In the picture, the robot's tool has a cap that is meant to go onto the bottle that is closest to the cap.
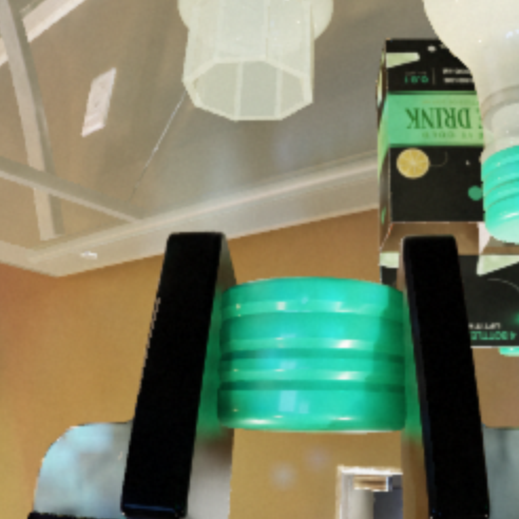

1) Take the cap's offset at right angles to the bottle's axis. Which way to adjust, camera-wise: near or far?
Far.
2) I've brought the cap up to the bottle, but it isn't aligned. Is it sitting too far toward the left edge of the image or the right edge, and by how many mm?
The right edge, 10.6 mm
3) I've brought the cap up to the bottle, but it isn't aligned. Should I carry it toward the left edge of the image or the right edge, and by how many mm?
The left edge, 10.6 mm
